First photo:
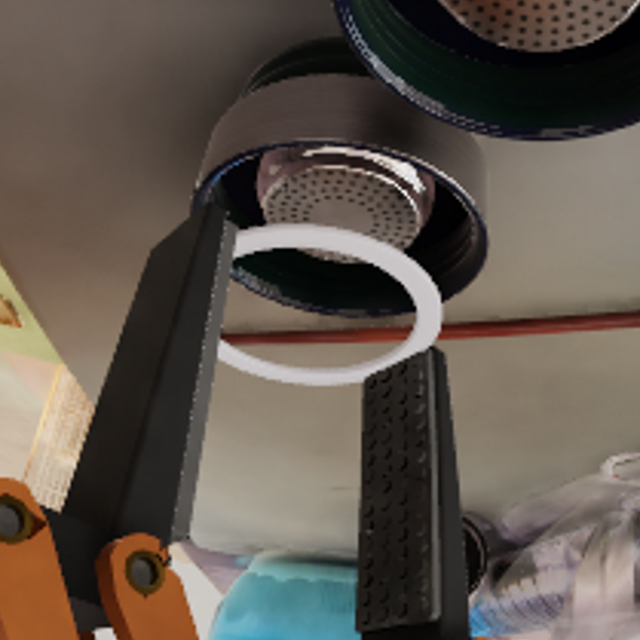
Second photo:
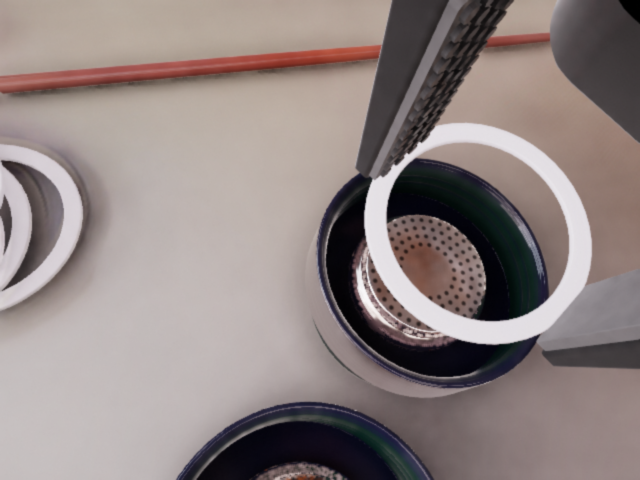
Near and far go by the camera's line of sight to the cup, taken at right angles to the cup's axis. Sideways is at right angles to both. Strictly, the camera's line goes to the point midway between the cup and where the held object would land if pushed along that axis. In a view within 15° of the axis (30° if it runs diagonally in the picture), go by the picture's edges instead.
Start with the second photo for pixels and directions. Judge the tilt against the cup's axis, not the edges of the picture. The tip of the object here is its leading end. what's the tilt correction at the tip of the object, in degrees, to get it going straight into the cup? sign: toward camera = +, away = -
+7°
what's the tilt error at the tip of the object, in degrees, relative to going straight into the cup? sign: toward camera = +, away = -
-7°
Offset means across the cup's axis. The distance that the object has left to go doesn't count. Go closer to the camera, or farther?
Closer.
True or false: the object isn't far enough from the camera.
False
